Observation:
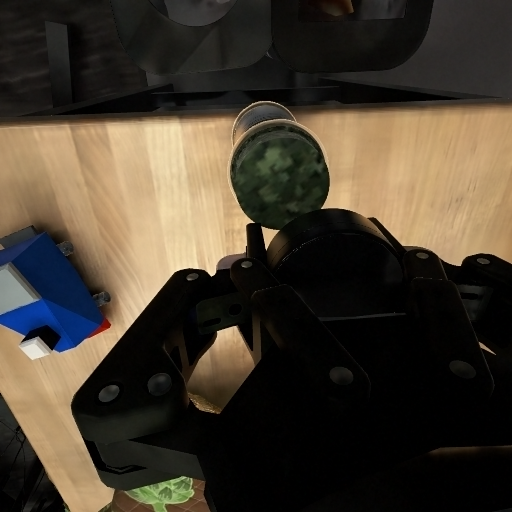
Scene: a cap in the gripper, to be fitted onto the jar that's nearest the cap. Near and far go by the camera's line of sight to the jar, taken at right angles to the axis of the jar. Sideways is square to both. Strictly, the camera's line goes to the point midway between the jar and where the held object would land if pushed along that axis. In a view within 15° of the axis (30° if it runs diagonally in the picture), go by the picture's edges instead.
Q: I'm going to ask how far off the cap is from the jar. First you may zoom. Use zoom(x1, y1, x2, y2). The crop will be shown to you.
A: zoom(160, 30, 460, 330)
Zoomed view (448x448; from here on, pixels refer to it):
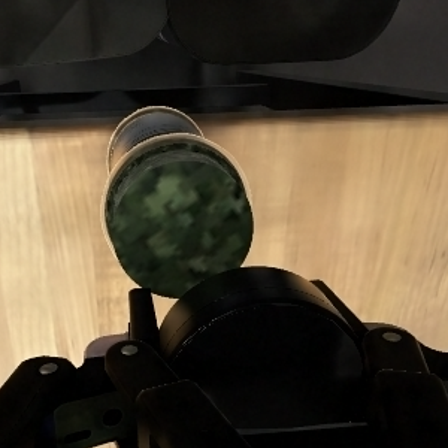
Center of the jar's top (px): (183, 234)
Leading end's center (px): (245, 352)
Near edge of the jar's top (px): (155, 166)
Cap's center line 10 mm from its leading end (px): (254, 372)
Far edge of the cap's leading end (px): (271, 419)
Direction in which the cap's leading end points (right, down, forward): [-0.04, -0.49, 0.87]
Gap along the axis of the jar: 27.3 mm
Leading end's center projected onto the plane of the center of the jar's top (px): (227, 308)
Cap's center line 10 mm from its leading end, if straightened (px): (254, 372)

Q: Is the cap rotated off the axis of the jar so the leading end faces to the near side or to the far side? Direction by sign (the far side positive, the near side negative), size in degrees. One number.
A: 0

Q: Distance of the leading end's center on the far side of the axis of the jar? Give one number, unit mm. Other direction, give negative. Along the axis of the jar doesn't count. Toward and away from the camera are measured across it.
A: +28.1

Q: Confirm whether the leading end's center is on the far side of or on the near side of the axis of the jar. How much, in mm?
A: 28.1 mm to the far side

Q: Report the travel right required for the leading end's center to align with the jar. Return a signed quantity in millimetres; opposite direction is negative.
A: -4.1
